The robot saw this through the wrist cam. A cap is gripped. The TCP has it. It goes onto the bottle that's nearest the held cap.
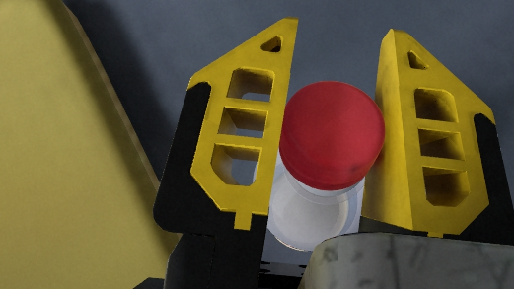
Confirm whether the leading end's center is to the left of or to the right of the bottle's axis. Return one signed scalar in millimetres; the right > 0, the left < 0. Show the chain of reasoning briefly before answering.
Leading end at x=326, y=146, bottle at x=330, y=151
Gap along the axis ≈ 5.8 mm
Pushed straight on, it lands at x=324, y=150
Its miss has a component of 5.1 px to the left
Scale that way ≈ 2.95 px/mm
Offset = 5.1 / 2.95 = 1.7 mm
Answer: -1.7

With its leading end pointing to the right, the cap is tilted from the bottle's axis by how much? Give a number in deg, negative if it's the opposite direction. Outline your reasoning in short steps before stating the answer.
Leading end at x=326, y=146
10 mm back along its center line: x=331, y=131
If it were straight, that would be at x=328, y=139
The difference has a component of 2.8 px to the right
At about 3.28 px/mm, that's 2.8 / 3.28 = 0.9 mm
Its tail end leans asin(0.9 / 10) = 5° that way, so its leading end points to the left
Answer: -5

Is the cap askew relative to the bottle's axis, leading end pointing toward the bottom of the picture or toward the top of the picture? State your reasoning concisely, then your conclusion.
Leading end at x=326, y=146
10 mm back along its center line: x=331, y=131
If it were straight, that would be at x=328, y=139
The difference has a component of 8.2 px toward the top of the picture
At about 3.18 px/mm, that's 8.2 / 3.18 = 2.6 mm
Its tail end leans asin(2.6 / 10) = 15° that way, so its leading end points toward the bottom of the picture
Answer: down
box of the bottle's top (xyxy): [288, 112, 371, 193]
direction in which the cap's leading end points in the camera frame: [-0.10, 0.48, 0.87]
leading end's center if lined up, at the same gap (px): x=331, y=148
